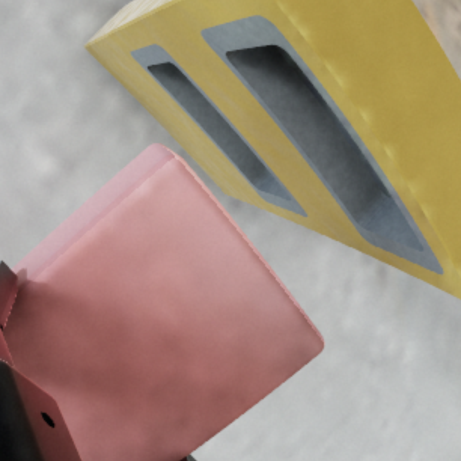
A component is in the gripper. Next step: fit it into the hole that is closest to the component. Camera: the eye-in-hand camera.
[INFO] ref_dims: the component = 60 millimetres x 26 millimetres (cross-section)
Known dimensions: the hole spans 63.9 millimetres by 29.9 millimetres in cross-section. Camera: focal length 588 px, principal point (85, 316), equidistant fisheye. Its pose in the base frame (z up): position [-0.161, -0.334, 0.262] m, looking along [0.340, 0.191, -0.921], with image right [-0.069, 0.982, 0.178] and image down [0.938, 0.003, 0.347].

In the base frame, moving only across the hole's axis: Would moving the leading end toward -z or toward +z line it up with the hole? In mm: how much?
-z, 0.7 mm

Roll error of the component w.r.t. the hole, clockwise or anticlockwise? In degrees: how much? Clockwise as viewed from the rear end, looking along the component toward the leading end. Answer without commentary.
Anticlockwise, 4 degrees

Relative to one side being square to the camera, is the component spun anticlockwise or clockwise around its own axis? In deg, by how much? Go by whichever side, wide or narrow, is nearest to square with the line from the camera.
Clockwise, 23 degrees

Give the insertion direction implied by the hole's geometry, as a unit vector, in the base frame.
[-0.77, 0.64, 0.00]

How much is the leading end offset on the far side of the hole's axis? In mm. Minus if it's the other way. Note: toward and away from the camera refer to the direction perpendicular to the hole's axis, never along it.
-0.6

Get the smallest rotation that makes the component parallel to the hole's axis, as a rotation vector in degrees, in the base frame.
[-5, -6, 3]

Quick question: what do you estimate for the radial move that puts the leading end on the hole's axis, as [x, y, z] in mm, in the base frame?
[0.0, 0.0, -0.7]

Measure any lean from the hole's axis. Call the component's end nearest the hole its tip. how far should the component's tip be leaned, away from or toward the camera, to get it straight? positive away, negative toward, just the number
+5°
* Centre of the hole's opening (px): (329, 150)
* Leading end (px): (247, 240)
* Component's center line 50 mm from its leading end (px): (87, 373)
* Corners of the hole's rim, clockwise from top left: (221, 52), (280, 43), (427, 254), (359, 227)
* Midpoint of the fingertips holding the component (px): (70, 388)
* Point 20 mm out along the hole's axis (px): (276, 208)
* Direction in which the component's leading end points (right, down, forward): [0.74, -0.63, -0.24]
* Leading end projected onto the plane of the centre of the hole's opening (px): (331, 150)
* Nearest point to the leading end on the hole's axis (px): (245, 240)
